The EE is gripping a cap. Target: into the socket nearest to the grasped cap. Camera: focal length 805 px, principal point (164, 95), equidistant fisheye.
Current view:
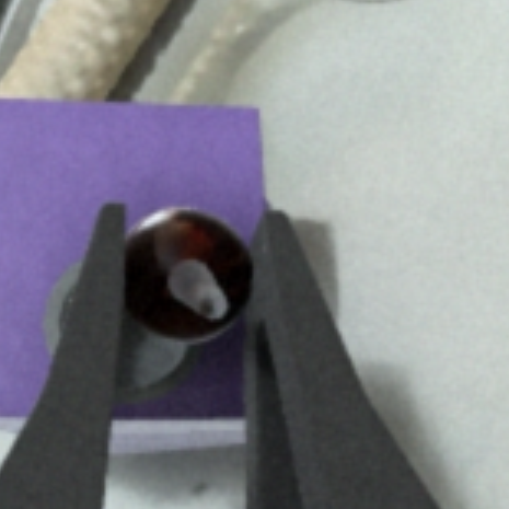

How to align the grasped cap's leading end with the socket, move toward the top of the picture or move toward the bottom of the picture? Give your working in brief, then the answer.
Leading end at (177, 267), socket at (125, 324)
Gap along the axis ≈ 5.9 mm
Pushed straight in, it lands at (173, 276)
Its miss has a component of 48.5 px toward the top of the picture
Scale that way ≈ 5.63 px/mm
Offset = 48.5 / 5.63 = 8.6 mm
So: Down
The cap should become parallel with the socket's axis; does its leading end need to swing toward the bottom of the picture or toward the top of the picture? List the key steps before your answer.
Leading end at (177, 267)
30 mm back along its center line: (199, 291)
If it were straight, that would be at (203, 207)
The difference has a component of 79.4 px toward the bottom of the picture
At about 7.28 px/mm, that's 79.4 / 7.28 = 10.9 mm
Its tail end leans asin(10.9 / 30) = 21° that way, so its leading end points toward the top of the picture
So: Down
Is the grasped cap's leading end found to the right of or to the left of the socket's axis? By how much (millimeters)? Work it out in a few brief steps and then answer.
Leading end at (177, 267), socket at (125, 324)
Gap along the axis ≈ 5.9 mm
Pushed straight in, it lands at (173, 276)
Its miss has a component of 47.9 px to the right
Scale that way ≈ 5.83 px/mm
Offset = 47.9 / 5.83 = 8.2 mm
So: Right, 8.2 mm
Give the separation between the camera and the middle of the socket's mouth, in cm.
13.8 cm
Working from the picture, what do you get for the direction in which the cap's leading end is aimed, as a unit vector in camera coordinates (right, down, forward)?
[-0.08, 0.11, 0.99]
